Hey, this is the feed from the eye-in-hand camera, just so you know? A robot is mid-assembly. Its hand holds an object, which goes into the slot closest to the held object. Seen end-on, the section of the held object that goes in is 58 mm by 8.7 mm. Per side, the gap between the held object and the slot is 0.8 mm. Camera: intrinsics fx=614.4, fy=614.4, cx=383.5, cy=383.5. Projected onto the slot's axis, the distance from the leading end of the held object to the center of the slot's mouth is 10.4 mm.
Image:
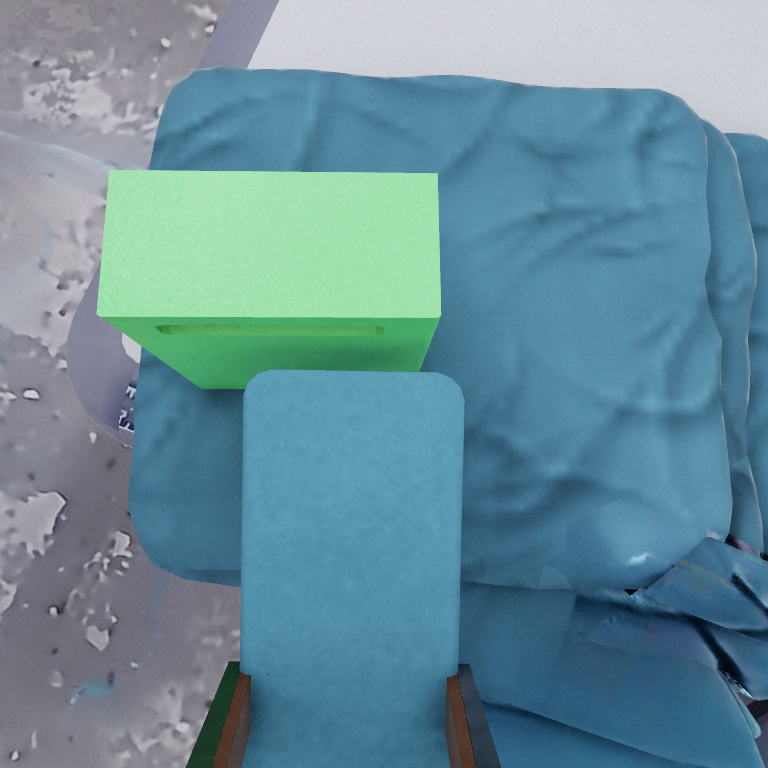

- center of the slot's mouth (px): [271, 330]
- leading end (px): [355, 370]
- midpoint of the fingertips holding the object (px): [349, 690]
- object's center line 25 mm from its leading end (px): [353, 464]
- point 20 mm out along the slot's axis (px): [269, 405]
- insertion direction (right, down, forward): [-0.01, -0.98, 0.20]
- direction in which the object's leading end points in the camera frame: [0.02, -1.00, -0.04]
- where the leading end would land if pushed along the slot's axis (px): [355, 333]
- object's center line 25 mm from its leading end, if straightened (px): [354, 465]
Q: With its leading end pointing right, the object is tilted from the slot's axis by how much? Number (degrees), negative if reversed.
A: 0
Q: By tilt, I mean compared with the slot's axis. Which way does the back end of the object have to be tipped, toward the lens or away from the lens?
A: Toward the lens
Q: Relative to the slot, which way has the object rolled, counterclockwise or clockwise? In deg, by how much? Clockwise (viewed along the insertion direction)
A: 0°
